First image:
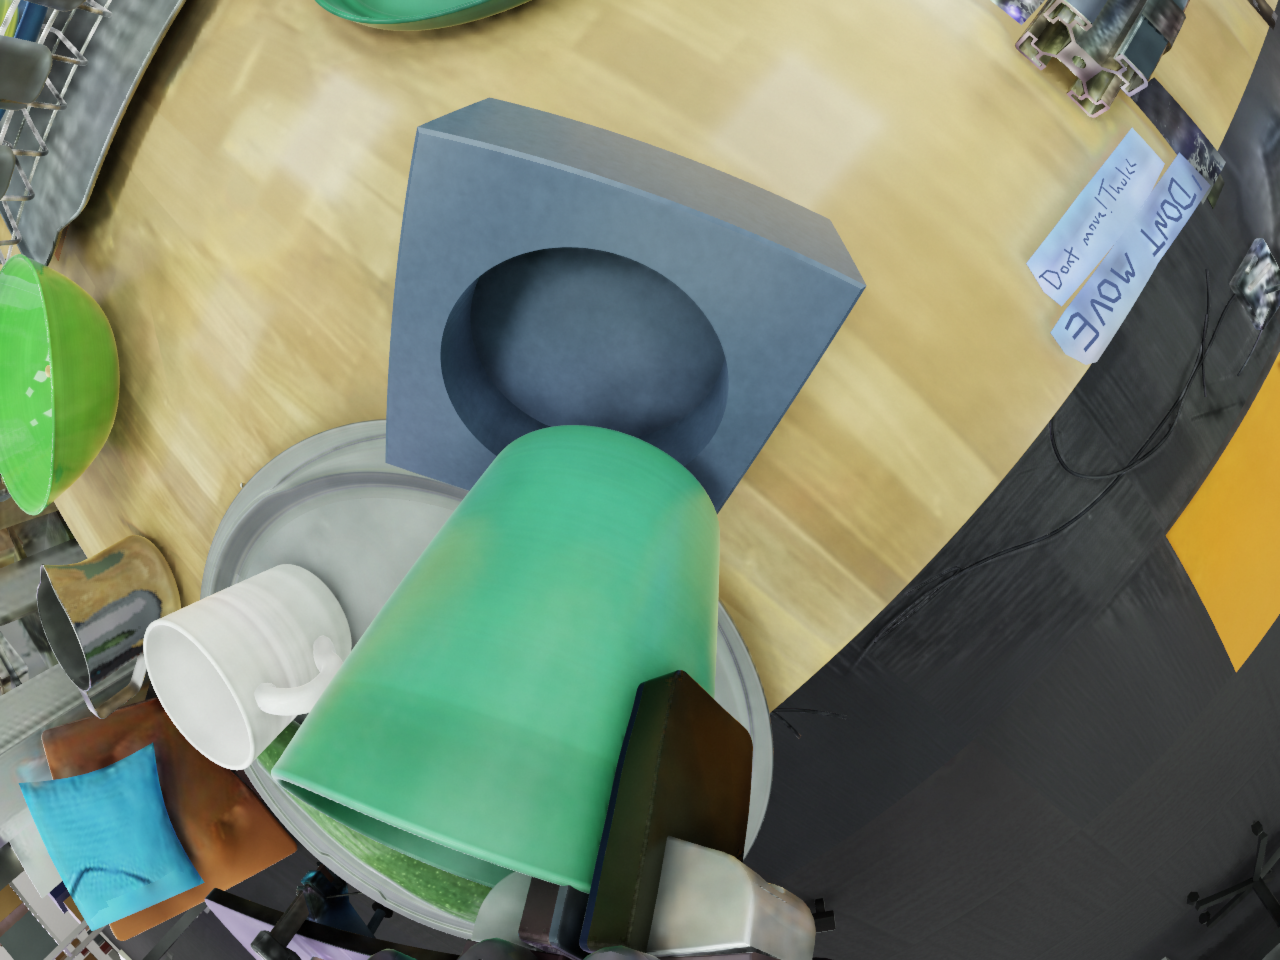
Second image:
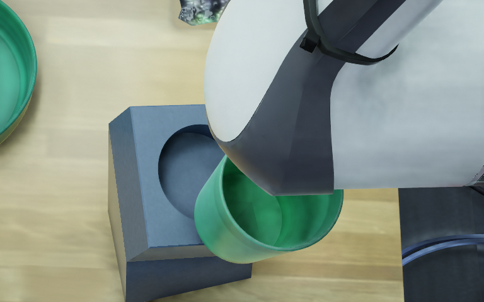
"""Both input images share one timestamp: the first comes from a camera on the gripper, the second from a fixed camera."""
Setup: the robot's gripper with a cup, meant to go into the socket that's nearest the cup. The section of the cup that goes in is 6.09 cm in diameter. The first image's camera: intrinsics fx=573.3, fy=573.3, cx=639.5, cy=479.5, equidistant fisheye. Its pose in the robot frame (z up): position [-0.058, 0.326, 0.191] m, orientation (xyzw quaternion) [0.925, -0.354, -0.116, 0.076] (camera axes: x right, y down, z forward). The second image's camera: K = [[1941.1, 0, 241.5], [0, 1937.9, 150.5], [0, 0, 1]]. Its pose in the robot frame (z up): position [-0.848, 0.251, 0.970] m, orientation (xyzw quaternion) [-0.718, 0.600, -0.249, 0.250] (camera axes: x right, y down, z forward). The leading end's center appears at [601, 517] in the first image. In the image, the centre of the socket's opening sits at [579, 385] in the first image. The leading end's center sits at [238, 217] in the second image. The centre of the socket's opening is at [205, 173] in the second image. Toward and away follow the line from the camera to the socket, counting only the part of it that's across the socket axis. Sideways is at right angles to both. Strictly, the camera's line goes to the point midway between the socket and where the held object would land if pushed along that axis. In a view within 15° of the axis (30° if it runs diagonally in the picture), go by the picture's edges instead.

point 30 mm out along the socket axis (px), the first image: [546, 487]
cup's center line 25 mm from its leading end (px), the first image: [571, 600]
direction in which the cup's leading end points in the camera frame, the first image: [0.21, -0.67, 0.71]
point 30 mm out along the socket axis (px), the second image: [224, 160]
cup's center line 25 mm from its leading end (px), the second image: [251, 208]
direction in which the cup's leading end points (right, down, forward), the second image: [-0.29, 0.24, 0.93]
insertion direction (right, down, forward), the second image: [-0.39, 0.26, 0.88]
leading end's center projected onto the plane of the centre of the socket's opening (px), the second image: [234, 220]
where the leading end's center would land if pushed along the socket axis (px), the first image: [605, 497]
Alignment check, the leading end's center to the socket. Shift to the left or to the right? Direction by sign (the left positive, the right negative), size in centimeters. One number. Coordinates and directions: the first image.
1.19
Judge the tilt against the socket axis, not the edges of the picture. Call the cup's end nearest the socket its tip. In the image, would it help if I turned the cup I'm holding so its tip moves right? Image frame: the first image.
No
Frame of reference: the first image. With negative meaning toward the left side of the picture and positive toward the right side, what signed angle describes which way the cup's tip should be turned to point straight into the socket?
-6°
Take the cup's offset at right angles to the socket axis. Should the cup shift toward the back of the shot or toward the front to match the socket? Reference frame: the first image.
Toward the front
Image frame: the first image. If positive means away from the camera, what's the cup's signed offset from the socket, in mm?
+31.3 mm
